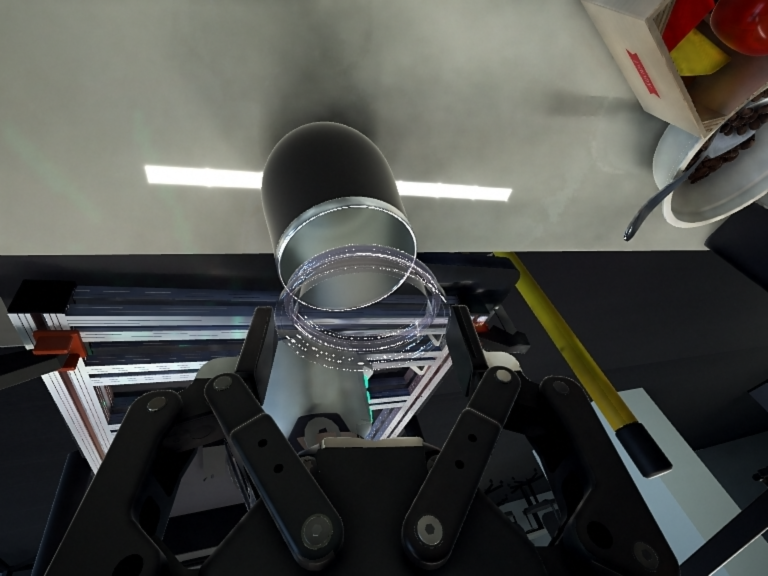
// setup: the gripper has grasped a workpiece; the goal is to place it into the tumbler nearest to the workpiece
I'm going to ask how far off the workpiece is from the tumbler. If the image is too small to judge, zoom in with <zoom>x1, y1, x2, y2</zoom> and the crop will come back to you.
<zoom>150, 120, 470, 440</zoom>
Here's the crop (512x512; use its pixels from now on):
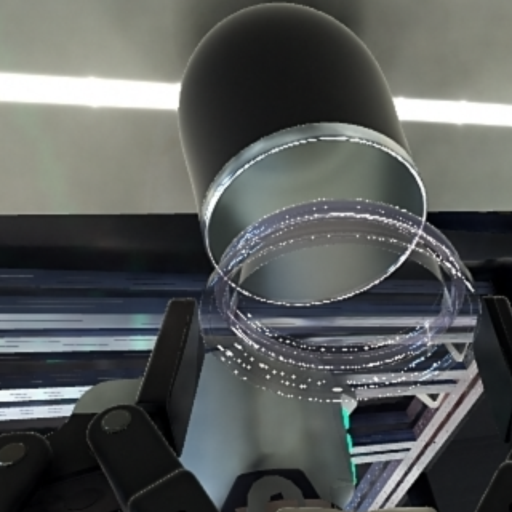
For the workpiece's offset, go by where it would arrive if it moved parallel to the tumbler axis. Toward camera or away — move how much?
8.7 mm away from the camera.
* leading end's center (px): (341, 285)
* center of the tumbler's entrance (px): (320, 231)
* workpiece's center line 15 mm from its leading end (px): (342, 325)
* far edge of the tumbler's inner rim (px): (340, 297)
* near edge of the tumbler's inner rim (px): (294, 145)
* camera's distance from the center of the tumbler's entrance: 20.4 cm
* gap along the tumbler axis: 33.6 mm
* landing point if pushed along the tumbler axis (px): (319, 212)
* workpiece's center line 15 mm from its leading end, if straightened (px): (353, 324)
